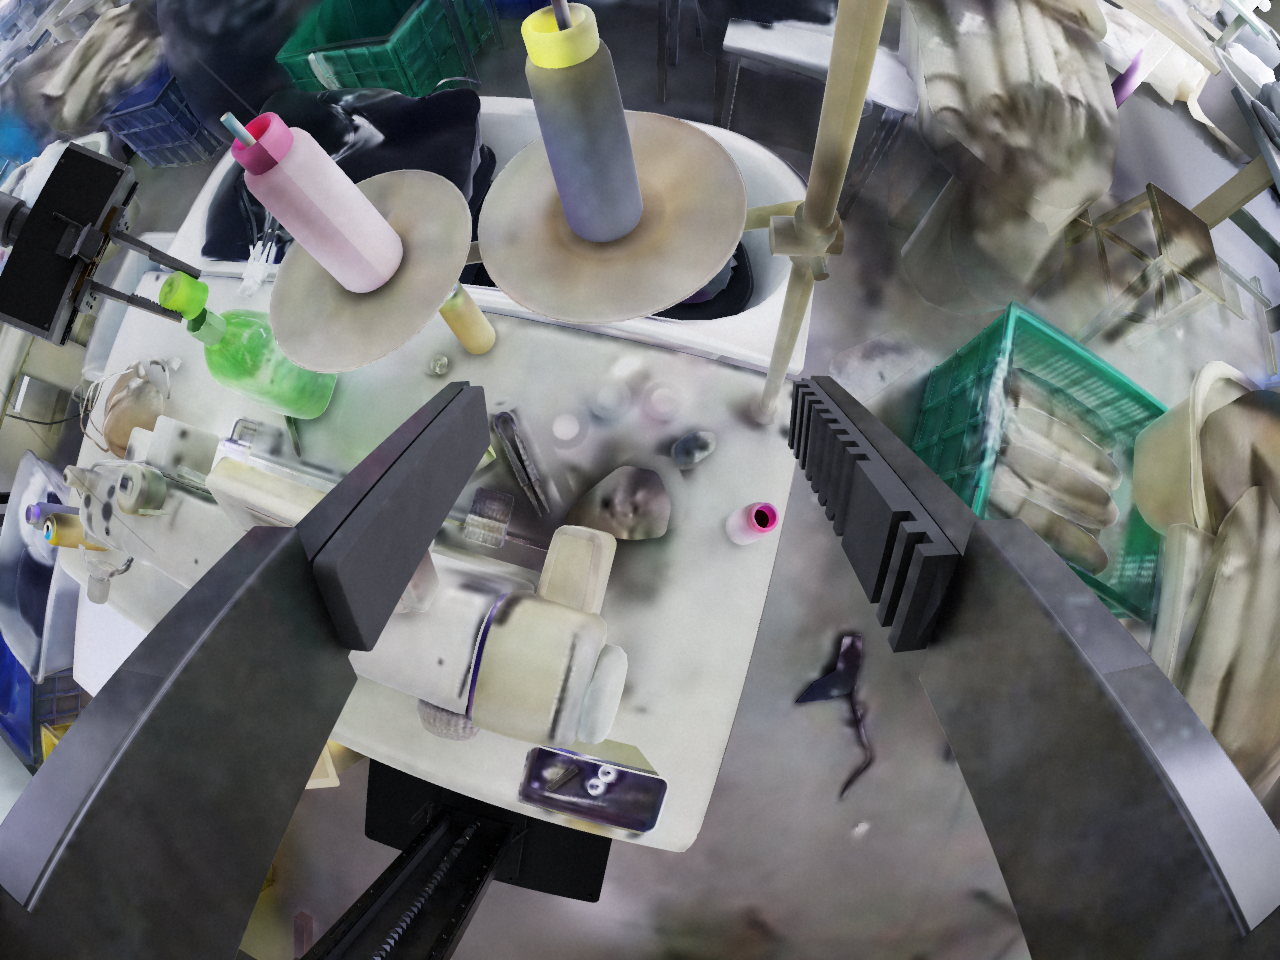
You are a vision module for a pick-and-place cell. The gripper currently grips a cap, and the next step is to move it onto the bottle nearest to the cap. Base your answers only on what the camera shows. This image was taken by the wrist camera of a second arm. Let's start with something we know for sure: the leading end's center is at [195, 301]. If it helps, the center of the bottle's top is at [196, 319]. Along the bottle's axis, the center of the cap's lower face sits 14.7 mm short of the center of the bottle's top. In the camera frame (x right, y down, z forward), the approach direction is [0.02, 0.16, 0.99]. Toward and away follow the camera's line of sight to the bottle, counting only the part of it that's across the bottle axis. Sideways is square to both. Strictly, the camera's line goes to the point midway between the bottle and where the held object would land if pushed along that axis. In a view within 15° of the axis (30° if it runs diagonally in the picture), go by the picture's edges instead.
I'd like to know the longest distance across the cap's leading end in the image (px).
42 px

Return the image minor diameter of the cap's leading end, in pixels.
21 px

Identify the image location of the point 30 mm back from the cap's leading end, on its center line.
[173, 287]

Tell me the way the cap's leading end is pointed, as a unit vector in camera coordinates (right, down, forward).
[0.04, 0.16, 0.99]

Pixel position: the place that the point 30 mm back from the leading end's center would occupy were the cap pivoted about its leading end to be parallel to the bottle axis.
[174, 287]

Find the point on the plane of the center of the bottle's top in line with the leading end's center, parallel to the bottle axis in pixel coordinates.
[205, 307]

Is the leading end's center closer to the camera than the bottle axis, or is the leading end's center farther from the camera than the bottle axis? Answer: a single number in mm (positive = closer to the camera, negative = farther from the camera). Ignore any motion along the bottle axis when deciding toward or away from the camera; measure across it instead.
+2

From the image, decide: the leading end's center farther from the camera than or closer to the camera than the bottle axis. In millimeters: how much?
closer, 2 mm

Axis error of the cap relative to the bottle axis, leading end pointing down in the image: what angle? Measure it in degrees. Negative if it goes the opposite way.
-0.6

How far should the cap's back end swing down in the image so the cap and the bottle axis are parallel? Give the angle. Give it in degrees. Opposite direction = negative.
-0.6

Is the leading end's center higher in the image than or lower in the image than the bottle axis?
higher

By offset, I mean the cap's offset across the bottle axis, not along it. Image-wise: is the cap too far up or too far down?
Too far up

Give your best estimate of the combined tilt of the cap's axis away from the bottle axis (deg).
1.4 degrees
